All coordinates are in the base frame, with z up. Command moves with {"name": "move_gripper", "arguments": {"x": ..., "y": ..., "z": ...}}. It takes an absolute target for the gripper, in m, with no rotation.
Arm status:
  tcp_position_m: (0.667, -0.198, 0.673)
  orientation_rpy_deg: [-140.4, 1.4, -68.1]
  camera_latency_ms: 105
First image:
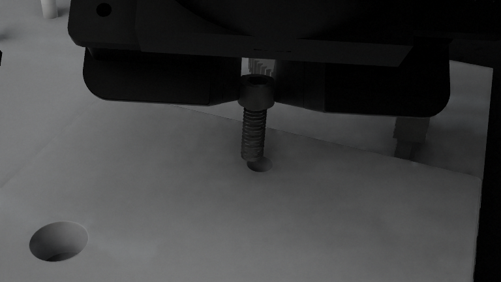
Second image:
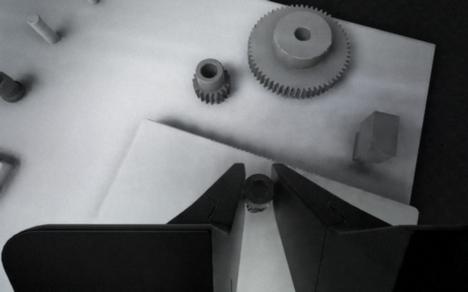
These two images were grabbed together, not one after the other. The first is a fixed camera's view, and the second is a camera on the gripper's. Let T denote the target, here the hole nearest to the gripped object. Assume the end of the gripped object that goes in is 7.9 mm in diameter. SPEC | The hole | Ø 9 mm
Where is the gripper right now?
(0.667, -0.198, 0.673)

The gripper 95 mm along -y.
{"name": "move_gripper", "arguments": {"x": 0.667, "y": -0.293, "z": 0.673}}
